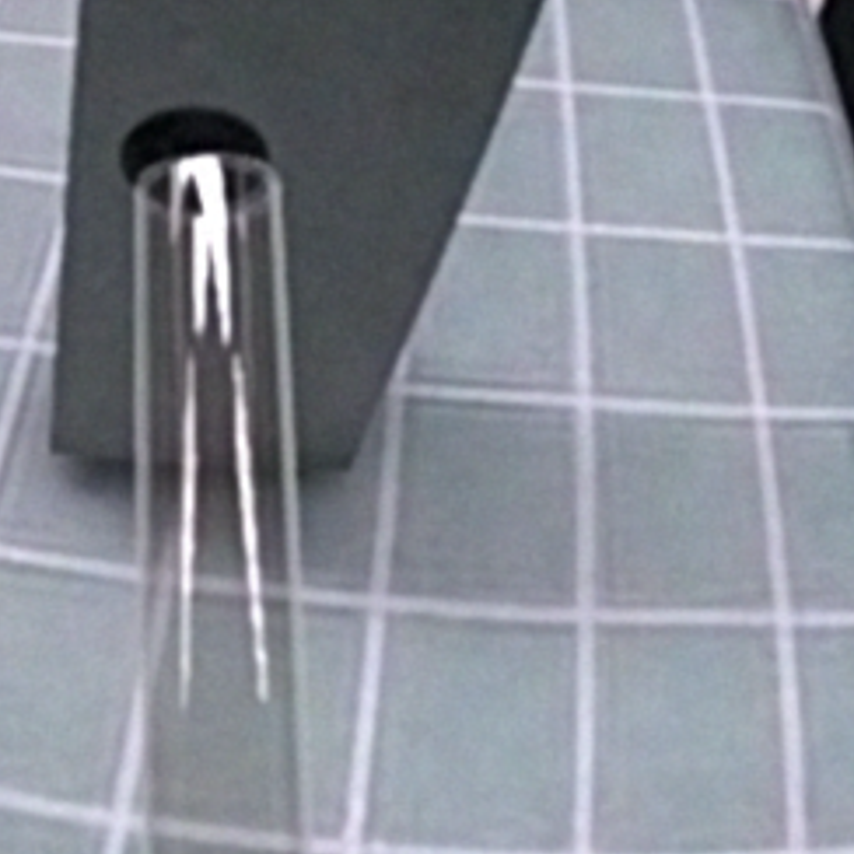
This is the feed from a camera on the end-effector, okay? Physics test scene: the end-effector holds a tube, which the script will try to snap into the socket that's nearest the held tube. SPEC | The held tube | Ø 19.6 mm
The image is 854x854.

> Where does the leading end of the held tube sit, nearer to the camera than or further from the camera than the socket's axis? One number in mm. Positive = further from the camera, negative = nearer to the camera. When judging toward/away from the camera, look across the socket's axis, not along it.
+0.2
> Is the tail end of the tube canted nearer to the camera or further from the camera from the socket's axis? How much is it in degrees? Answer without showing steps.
Further, 16 degrees
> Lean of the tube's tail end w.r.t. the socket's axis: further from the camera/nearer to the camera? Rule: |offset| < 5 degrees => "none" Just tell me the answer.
Further
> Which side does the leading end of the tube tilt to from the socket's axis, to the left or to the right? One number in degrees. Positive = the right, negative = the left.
-1
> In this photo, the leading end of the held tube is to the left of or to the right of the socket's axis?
Right
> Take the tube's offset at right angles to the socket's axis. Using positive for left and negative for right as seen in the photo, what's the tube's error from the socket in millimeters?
-1.9 mm
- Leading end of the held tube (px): (208, 186)
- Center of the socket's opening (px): (194, 160)
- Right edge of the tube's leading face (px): (280, 185)
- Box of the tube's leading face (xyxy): [135, 152, 281, 217]
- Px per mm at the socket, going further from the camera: 5.0
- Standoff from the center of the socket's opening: 4.7 mm
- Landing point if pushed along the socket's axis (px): (208, 161)
